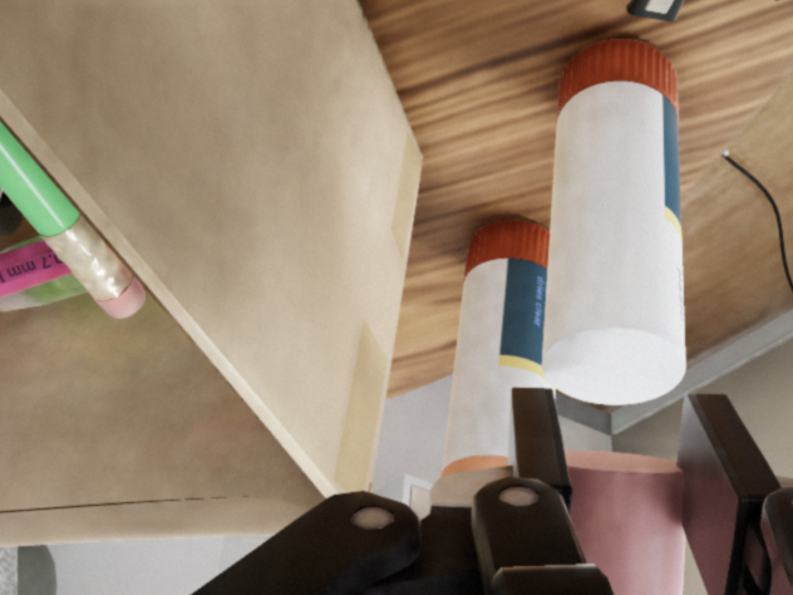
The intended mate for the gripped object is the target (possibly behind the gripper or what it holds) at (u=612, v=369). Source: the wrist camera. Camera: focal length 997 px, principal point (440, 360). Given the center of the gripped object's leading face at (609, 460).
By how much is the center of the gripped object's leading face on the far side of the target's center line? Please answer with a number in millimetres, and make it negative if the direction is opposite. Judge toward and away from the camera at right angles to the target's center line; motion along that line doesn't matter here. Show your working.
Leading end at (609, 460), target at (612, 369)
Gap along the axis ≈ 20.9 mm
Pushed straight on, it lands at (611, 360)
Its miss has a component of 8.1 px closer to the camera
Scale that way ≈ 2.91 px/mm
Offset = 8.1 / 2.91 = 2.8 mm
=> -2.8
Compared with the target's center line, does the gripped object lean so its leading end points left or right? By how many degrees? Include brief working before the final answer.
Leading end at (609, 460)
10 mm back along its center line: (606, 516)
If it were straight, that would be at (608, 512)
The difference has a component of 2.9 px left
At about 5.86 px/mm, that's 2.9 / 5.86 = 0.5 mm
Its rear end leans asin(0.5 / 10) = 3° that way, so its leading end points right
=> Right, 3°
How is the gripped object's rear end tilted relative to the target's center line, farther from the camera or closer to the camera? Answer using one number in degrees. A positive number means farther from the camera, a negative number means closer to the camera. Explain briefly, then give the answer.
If it were straight, the gripped object would be seen about 62° from end-on
It's seen about 97° from end-on
Its rear end leans 97 - 62 = 35° farther from the camera, so its leading end points closer to the camera
=> +35
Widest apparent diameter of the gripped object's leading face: 160 px
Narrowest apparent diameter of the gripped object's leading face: 20 px
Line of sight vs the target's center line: 57°
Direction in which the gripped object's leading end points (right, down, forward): [0.06, -1.00, -0.04]
